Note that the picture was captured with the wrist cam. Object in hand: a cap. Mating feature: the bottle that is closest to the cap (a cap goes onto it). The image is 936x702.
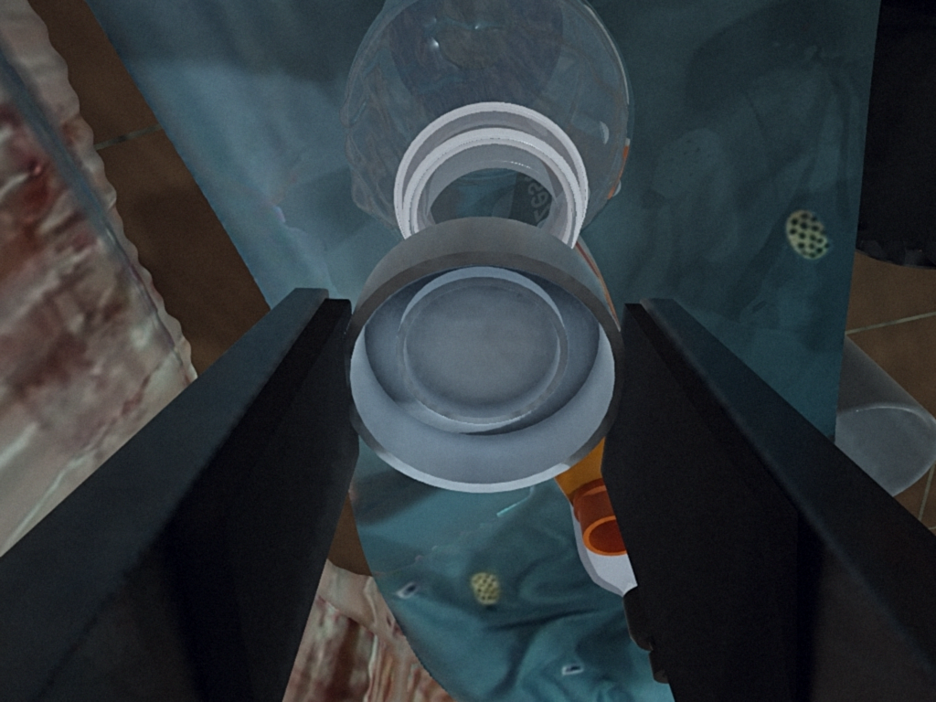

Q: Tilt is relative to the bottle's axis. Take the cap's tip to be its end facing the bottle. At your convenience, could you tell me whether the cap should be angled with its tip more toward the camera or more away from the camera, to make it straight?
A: Toward
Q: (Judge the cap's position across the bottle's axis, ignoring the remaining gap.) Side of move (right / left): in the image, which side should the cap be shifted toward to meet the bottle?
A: Right
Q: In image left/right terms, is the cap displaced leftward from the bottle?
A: Yes
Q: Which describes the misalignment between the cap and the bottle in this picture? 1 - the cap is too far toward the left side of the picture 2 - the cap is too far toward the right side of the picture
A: 1
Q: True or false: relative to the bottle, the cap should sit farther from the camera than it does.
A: True
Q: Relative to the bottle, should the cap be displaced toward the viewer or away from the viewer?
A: Away from the viewer
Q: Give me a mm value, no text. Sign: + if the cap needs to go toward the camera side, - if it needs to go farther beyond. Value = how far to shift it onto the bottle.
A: -3
